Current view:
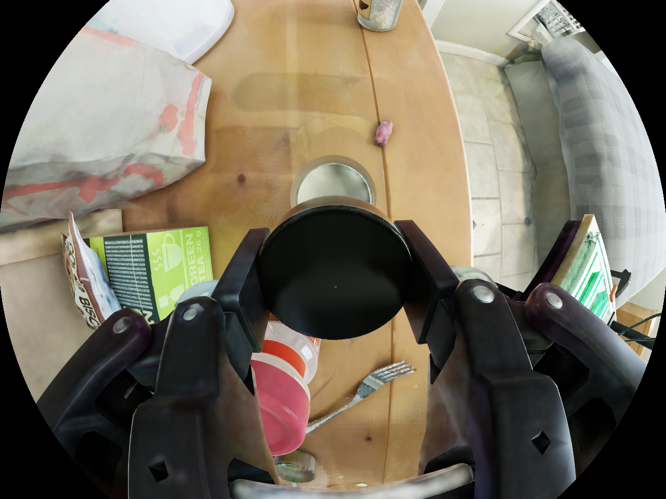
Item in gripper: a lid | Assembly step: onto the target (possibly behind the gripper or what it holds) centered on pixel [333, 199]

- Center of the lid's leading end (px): [334, 264]
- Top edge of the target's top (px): [333, 164]
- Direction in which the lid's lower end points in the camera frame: [-0.01, -0.43, 0.90]

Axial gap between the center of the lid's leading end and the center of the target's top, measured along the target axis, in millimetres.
Unclear from nearly end-on: roughly 36 to 49 mm. A side view would help.
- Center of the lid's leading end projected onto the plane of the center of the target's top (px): [336, 248]

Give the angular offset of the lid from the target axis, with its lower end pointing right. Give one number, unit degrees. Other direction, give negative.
-2

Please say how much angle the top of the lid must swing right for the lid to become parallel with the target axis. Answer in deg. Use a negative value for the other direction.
-2

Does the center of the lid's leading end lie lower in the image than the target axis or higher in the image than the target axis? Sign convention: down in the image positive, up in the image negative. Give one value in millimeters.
25

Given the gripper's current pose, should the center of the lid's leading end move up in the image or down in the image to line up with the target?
Up

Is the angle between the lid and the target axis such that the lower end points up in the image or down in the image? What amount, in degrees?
19° up
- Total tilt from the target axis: 19°
